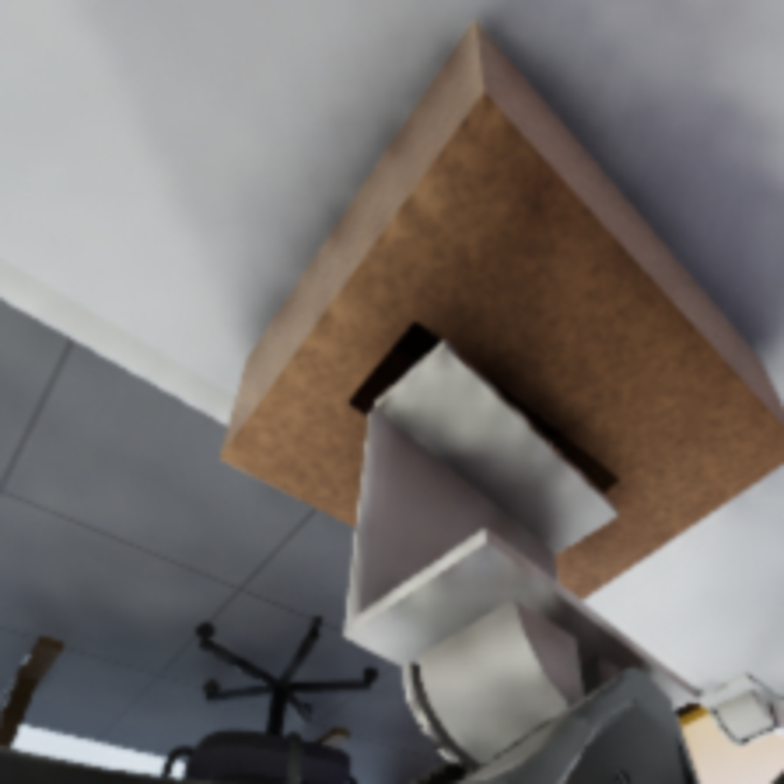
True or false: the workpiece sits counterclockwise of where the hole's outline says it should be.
False.

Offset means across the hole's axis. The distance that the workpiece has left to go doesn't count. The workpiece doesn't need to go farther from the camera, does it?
No, it doesn't.

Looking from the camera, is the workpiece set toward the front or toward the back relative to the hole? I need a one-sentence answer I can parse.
It is set toward the back.

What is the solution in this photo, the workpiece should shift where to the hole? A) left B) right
A

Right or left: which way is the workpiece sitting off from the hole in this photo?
right

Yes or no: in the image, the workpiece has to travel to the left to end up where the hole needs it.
Yes
